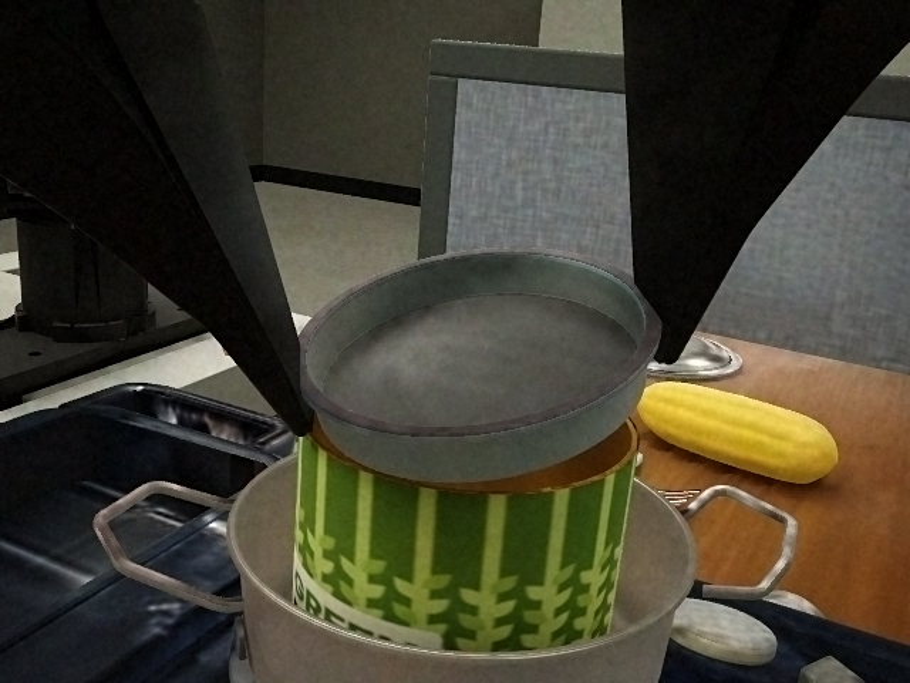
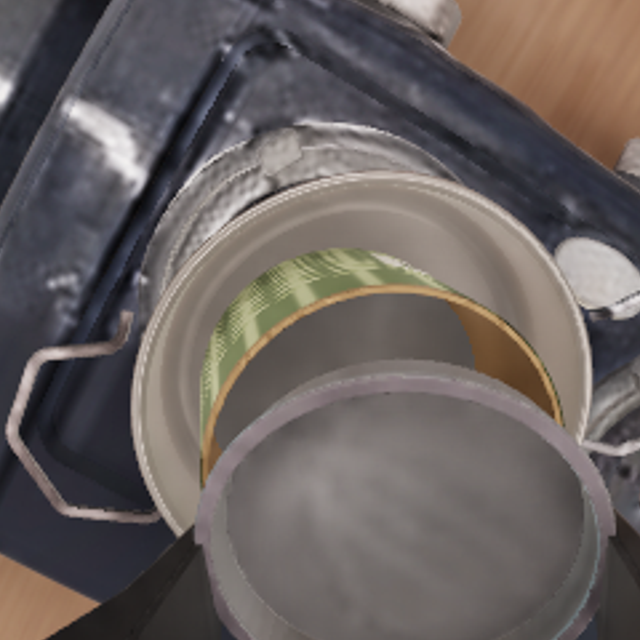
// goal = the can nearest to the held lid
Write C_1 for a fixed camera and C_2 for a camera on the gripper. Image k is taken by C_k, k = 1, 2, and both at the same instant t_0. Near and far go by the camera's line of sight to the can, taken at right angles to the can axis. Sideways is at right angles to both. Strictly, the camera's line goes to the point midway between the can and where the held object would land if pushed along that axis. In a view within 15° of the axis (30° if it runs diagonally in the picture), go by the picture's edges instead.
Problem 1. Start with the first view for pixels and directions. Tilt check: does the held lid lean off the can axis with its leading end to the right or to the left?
Right
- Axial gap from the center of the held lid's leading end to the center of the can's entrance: 9.6 mm
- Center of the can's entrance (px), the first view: (469, 416)
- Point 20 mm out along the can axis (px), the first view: (478, 314)
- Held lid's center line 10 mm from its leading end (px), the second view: (403, 563)
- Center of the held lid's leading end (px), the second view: (404, 524)
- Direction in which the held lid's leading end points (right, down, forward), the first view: [0.13, 0.86, 0.50]
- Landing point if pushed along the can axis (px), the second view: (393, 501)
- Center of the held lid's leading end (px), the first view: (479, 379)
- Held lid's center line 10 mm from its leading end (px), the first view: (473, 330)
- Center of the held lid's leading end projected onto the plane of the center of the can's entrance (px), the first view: (475, 428)

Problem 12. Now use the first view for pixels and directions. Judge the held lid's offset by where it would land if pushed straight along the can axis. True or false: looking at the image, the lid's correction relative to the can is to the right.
False

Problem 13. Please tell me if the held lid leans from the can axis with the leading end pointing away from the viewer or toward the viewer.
Away

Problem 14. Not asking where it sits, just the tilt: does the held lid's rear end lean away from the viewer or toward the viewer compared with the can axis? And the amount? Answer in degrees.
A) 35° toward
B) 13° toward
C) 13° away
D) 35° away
B

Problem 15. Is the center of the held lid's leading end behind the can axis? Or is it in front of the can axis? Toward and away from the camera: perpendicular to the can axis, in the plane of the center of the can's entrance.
In front

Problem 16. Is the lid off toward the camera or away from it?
toward
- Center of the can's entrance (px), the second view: (389, 470)
